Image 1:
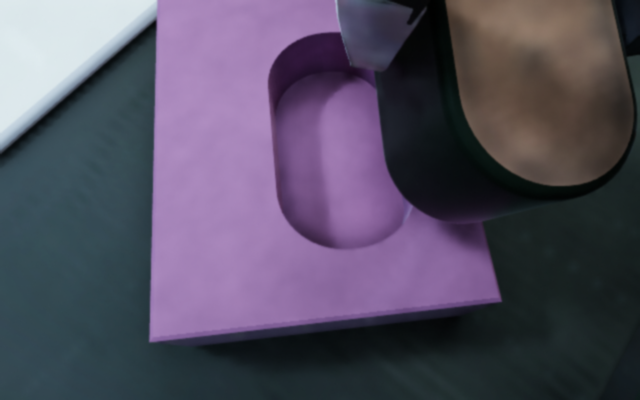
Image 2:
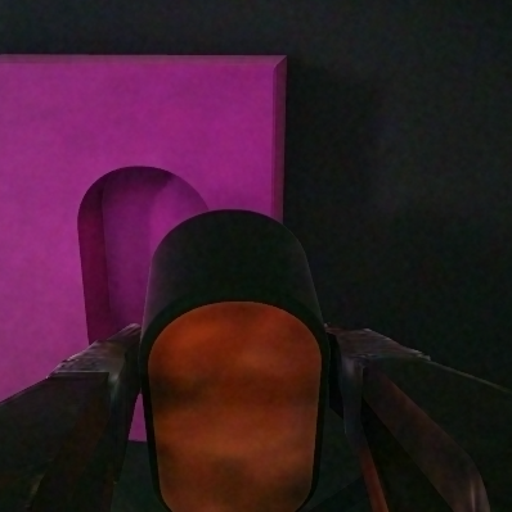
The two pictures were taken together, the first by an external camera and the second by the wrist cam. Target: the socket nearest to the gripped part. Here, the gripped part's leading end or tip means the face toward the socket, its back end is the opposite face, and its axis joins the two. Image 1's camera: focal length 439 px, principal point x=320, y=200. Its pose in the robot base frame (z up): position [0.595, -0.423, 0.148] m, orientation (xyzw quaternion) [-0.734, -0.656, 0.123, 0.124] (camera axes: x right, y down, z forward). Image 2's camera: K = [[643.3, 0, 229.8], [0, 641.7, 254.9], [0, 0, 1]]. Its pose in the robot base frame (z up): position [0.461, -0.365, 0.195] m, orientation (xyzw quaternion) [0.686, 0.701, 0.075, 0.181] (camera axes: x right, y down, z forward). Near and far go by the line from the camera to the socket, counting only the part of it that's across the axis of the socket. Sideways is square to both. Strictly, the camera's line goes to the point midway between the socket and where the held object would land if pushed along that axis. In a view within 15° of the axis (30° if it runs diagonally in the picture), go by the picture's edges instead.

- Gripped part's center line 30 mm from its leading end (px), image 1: x=519, y=16
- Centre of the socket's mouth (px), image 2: x=148, y=288
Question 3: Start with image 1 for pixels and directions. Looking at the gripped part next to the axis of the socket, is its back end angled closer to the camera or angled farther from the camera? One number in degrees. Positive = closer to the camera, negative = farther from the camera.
6
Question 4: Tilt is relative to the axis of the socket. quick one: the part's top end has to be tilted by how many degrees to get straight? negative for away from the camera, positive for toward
-6°
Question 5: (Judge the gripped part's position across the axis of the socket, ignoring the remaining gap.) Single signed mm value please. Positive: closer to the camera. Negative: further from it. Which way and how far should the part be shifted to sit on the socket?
8.0
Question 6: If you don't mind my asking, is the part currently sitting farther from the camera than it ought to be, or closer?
farther
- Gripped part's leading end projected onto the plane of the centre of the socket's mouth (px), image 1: x=428, y=124
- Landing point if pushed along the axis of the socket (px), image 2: x=240, y=298
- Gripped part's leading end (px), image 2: x=229, y=329
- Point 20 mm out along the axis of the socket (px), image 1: x=339, y=90
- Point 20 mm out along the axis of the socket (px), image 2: x=126, y=320
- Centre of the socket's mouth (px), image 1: x=338, y=130
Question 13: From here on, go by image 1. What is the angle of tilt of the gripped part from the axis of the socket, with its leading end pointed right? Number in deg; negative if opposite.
-14
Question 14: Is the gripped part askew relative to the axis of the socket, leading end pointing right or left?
Left
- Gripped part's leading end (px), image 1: x=444, y=87
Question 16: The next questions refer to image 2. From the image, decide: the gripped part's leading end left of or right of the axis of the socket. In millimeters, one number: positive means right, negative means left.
23.9
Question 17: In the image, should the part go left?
Yes
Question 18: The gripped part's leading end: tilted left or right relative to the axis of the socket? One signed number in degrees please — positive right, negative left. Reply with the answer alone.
-14
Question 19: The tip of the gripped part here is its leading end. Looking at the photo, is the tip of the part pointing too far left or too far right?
It's pointing too far left.
